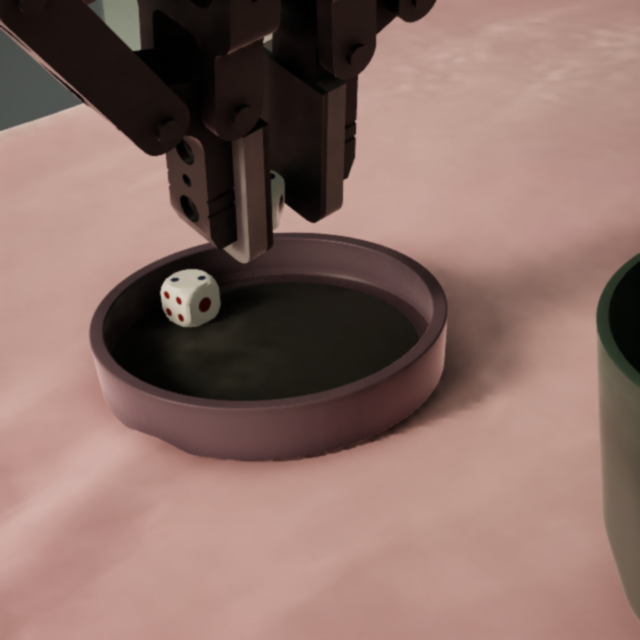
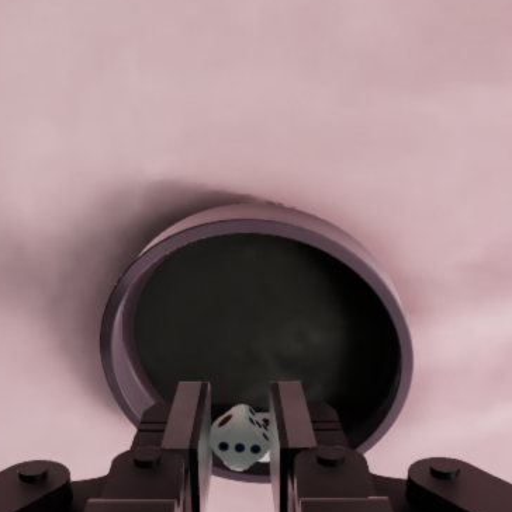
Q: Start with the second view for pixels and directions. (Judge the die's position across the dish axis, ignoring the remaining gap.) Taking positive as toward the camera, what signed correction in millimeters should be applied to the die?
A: +0.8 mm
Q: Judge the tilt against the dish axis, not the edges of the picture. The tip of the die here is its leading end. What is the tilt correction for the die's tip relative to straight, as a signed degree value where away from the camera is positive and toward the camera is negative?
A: -16°
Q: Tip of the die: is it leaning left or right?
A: Left.
